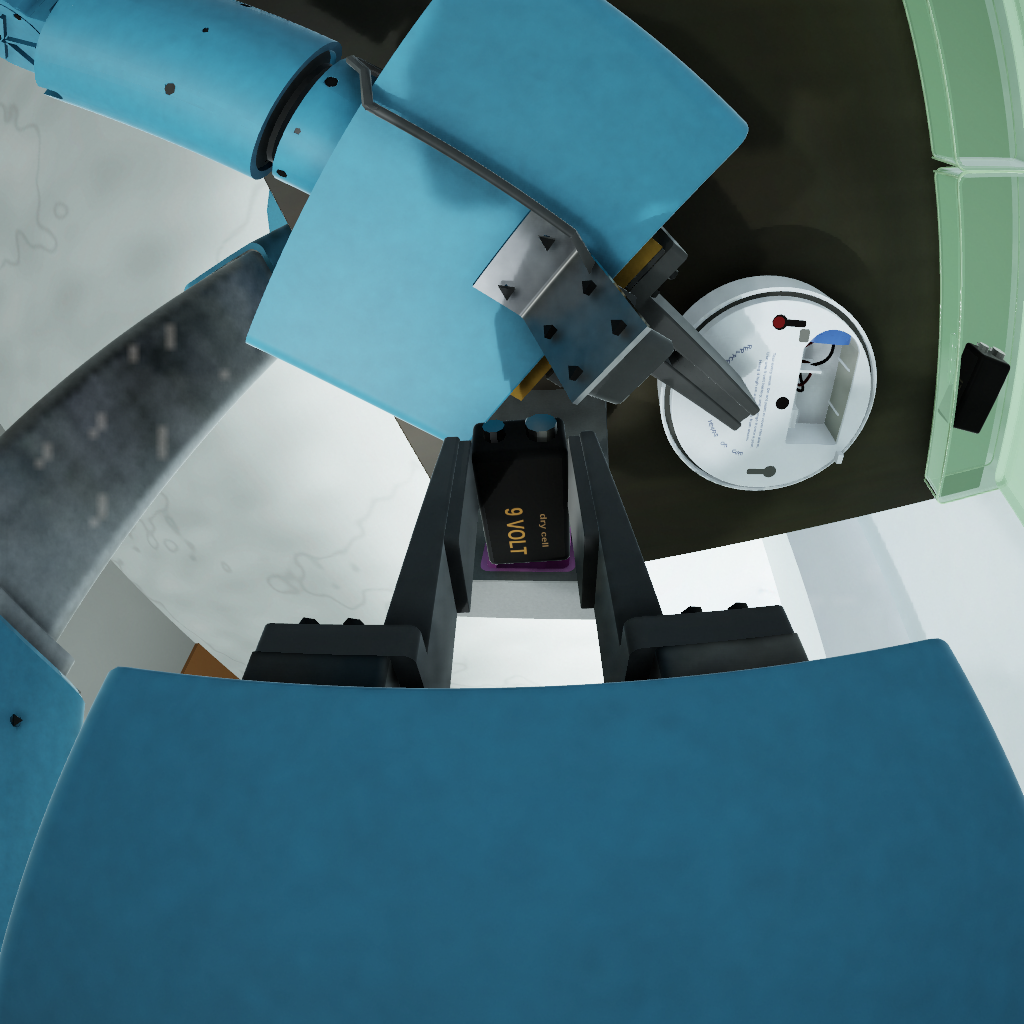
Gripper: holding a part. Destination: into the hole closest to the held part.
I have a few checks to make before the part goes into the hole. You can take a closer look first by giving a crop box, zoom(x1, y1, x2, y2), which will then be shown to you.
zoom(330, 340, 590, 600)
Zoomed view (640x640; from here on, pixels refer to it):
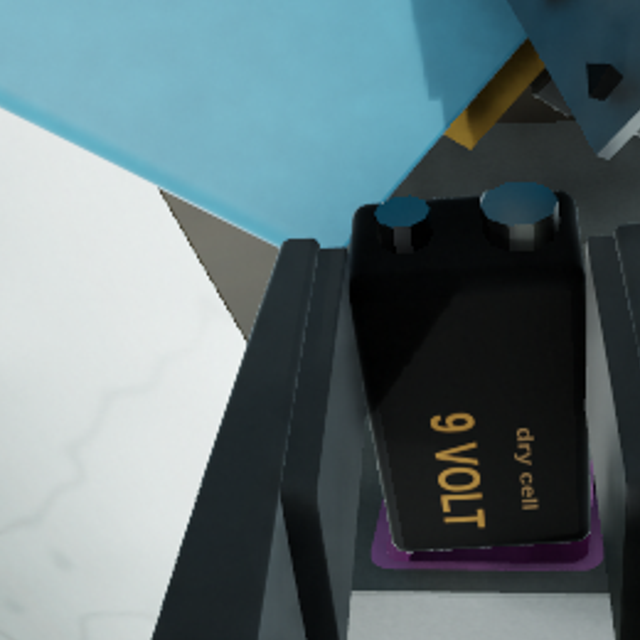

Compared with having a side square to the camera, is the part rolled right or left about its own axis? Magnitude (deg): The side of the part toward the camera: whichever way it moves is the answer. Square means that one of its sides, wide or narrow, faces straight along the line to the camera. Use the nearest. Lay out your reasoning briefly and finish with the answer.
Across its leading end, its midline runs from (395, 510) to (587, 498)
Square to the camera, that would run from (395, 514) to (586, 495)
So it's rolled about 3° left
Answer: left, 3°

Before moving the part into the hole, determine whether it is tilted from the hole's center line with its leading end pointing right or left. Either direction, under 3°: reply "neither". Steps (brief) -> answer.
Leading end at (490, 504)
30 mm back along its center line: (473, 333)
If it were straight, that would be at (465, 324)
The difference has a component of 6.9 px right
At about 8.6 px/mm, that's 6.9 / 8.6 = 0.8 mm
Its rear end leans asin(0.8 / 30) = 2° that way, so its leading end points left
Answer: neither

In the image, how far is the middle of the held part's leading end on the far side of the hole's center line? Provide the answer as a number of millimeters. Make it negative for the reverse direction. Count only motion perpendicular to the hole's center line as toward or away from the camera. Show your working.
Leading end at (490, 504), hole at (491, 512)
Gap along the axis ≈ 1.5 mm
Pushed straight in, it lands at (492, 512)
Its miss has a component of 0.2 px towards the camera
Scale that way ≈ 5.34 px/mm
Offset = 0.2 / 5.34 = 0.0 mm
Answer: 0.0

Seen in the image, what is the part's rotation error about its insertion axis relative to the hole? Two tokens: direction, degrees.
anticlockwise 7

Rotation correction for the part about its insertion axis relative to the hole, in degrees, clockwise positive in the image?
+7

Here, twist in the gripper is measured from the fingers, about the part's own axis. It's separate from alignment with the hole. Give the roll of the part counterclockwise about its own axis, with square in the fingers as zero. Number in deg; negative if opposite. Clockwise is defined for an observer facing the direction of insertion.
0

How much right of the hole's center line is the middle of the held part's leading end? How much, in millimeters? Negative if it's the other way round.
0.1

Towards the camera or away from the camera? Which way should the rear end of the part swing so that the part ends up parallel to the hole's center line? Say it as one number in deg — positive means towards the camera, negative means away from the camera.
-4

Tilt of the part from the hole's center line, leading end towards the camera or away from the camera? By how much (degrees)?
away, 4°

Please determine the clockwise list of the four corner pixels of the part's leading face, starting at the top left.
(396, 465), (582, 453), (591, 547), (393, 559)

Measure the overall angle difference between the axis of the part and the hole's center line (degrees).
4°
